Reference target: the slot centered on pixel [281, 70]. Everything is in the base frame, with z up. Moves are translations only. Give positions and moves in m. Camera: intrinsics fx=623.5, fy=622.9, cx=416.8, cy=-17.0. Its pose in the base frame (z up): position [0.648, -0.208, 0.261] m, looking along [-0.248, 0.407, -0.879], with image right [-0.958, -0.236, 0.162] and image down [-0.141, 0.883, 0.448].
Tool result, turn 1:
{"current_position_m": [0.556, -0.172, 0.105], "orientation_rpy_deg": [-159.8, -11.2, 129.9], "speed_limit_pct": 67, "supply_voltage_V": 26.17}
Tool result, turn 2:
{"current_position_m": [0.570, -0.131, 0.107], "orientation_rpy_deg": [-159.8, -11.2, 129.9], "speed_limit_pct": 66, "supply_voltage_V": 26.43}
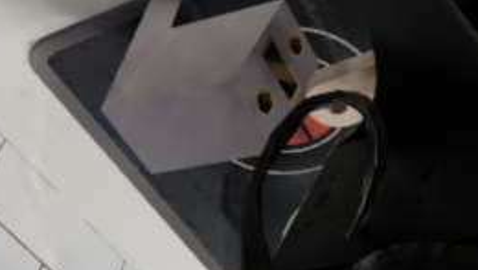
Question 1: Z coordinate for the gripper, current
0.107
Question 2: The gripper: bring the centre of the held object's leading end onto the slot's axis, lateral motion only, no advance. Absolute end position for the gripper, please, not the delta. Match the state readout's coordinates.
[0.570, -0.139, 0.094]
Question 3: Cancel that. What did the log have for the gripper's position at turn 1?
[0.556, -0.172, 0.105]
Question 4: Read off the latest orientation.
[-159.8, -11.2, 129.9]
